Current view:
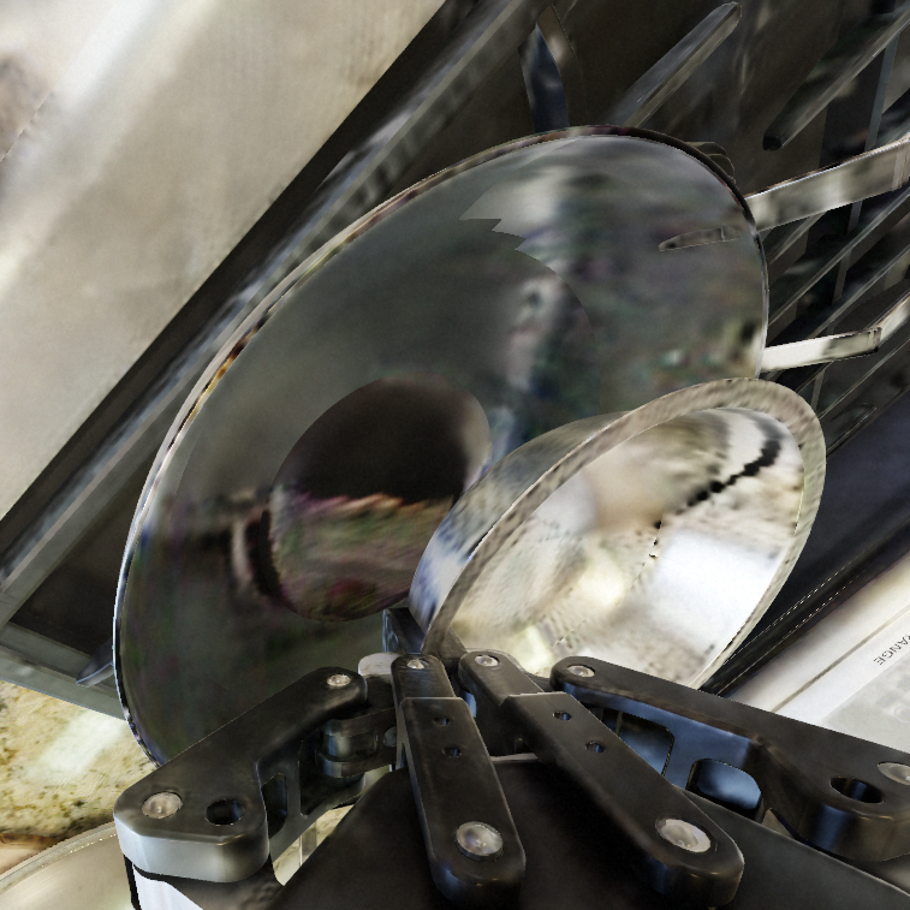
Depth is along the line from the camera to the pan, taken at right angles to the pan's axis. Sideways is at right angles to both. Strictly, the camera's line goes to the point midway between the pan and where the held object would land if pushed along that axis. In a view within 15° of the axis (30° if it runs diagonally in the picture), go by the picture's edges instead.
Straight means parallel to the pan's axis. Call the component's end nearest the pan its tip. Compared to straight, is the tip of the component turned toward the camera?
No
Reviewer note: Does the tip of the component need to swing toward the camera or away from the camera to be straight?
The tip needs to swing 8.7° toward the camera.
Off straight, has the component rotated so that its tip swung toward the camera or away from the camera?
Away from the camera
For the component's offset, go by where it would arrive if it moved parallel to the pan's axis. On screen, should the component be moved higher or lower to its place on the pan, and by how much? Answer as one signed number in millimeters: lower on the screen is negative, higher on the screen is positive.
-20.0 mm
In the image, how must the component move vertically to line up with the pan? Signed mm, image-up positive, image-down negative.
-20.0 mm
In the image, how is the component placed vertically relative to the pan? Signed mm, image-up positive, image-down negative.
+20.0 mm
